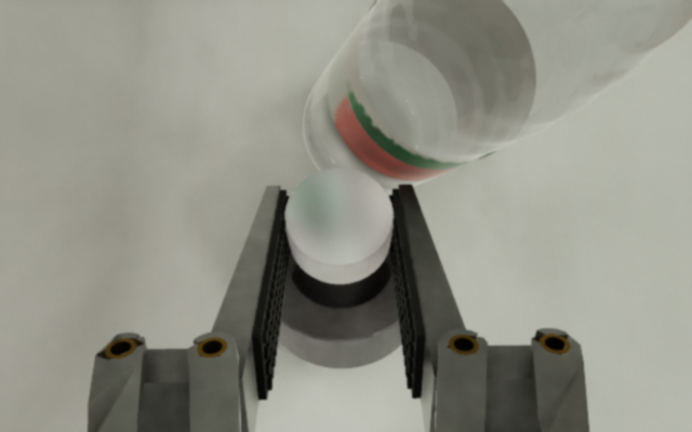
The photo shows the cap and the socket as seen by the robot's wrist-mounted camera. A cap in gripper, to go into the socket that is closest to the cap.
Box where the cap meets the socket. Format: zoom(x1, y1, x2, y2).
zoom(270, 140, 490, 360)
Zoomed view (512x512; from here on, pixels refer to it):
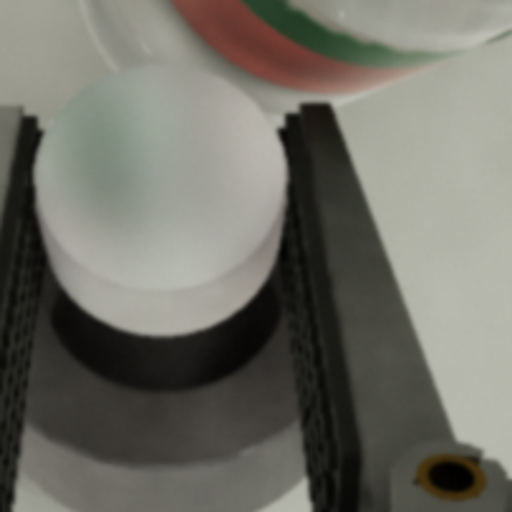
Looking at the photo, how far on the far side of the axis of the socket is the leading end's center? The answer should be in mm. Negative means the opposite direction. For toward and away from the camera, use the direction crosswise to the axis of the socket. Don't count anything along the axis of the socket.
-2
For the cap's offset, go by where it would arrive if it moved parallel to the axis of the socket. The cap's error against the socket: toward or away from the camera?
Toward
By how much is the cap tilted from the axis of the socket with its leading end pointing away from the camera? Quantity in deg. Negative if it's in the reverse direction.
12
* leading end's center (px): (162, 228)
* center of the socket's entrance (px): (164, 284)
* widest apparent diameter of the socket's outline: 241 px
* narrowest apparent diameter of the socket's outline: 204 px
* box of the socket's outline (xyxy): [44, 186, 284, 391]
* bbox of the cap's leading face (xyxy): [46, 124, 278, 339]
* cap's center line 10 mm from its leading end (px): (161, 199)
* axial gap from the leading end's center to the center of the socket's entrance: 18 mm
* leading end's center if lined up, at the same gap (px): (162, 216)
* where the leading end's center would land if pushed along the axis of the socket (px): (165, 294)
